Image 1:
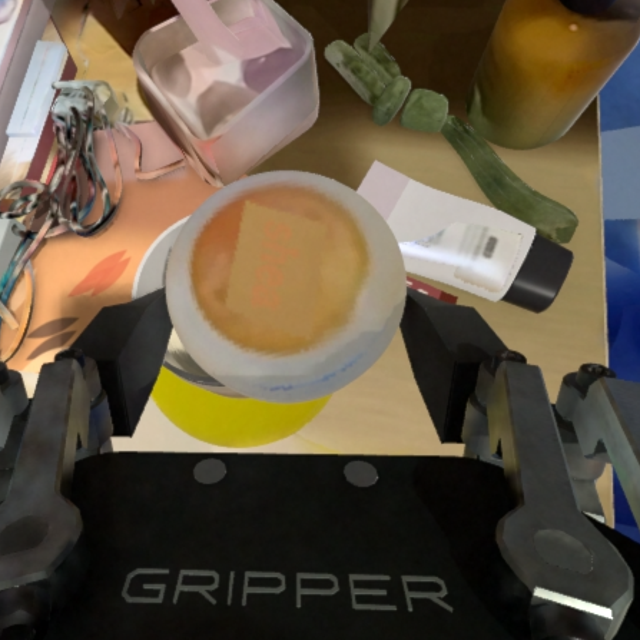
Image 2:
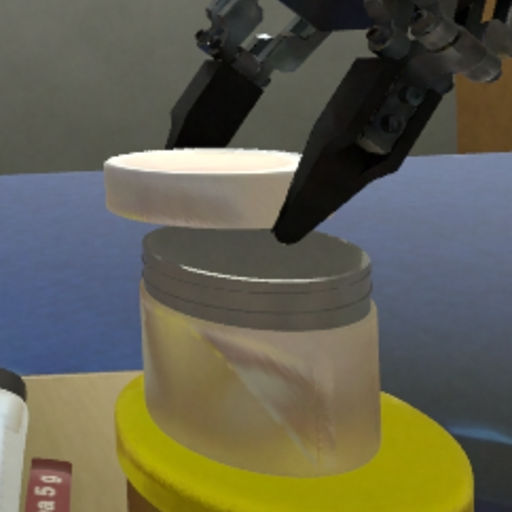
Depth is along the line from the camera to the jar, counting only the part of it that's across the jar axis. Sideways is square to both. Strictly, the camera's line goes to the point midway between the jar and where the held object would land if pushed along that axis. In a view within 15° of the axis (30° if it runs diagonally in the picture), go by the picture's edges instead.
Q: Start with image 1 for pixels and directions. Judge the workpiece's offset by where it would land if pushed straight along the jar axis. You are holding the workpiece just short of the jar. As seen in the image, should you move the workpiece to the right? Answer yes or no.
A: No
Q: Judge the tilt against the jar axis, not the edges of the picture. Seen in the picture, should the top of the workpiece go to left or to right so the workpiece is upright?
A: left
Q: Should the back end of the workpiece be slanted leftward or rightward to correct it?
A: It should be slanted leftward.
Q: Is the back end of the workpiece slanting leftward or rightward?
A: It slants rightward.
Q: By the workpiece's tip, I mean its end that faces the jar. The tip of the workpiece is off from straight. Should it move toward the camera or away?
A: toward
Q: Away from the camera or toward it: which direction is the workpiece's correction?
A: Away from the camera.
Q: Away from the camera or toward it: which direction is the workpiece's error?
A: Toward the camera.
